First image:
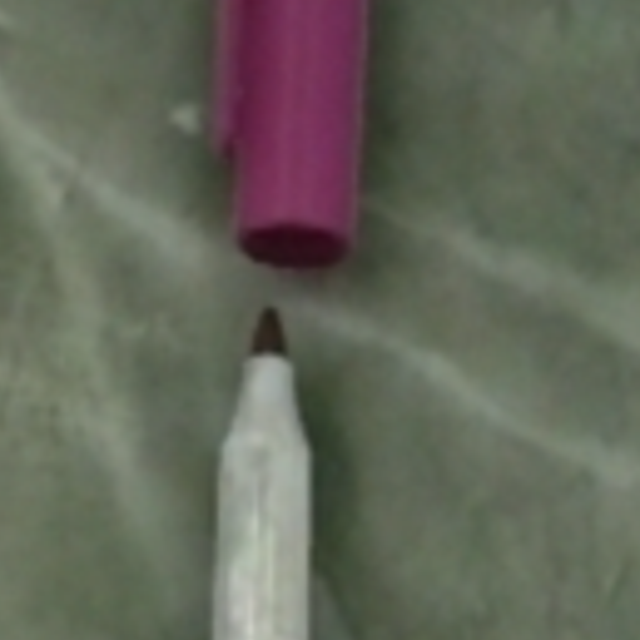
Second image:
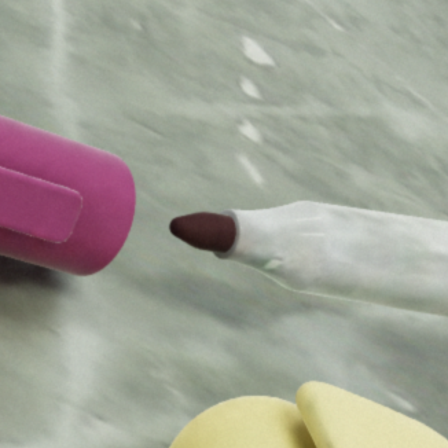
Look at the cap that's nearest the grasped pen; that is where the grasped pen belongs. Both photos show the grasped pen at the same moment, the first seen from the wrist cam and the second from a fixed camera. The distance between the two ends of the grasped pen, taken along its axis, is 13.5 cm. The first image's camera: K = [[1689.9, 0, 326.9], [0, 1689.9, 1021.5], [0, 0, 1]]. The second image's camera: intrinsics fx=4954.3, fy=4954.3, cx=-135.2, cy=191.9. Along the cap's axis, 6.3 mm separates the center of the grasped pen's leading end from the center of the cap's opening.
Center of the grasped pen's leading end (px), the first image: [269, 307]
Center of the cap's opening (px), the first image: [293, 247]
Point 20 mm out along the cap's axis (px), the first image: [284, 467]
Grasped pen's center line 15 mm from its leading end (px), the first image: [265, 467]
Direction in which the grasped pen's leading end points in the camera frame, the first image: [0.02, -1.00, 0.09]
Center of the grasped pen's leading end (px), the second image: [171, 225]
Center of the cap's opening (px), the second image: [94, 214]
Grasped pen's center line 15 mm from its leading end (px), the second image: [309, 247]
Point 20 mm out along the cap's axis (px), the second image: [267, 268]
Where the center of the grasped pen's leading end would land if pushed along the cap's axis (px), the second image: [116, 208]
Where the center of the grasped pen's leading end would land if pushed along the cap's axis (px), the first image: [272, 236]
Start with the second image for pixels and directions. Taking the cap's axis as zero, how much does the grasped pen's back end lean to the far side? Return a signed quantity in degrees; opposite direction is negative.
-2
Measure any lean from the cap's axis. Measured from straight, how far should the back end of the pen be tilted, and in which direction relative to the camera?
2°, away from the camera
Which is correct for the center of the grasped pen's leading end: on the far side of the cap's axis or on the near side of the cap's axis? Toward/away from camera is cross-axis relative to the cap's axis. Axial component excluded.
Near side
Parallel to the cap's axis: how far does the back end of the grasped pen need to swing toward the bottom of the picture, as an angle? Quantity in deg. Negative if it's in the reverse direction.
+7
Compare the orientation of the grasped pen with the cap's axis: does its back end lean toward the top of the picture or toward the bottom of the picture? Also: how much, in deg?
7° up
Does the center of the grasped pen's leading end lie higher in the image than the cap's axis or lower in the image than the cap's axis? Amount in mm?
1.1 mm higher
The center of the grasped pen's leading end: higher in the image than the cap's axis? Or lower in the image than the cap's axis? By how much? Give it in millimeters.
1.1 mm higher
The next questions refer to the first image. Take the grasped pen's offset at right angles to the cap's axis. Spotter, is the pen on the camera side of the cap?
Yes
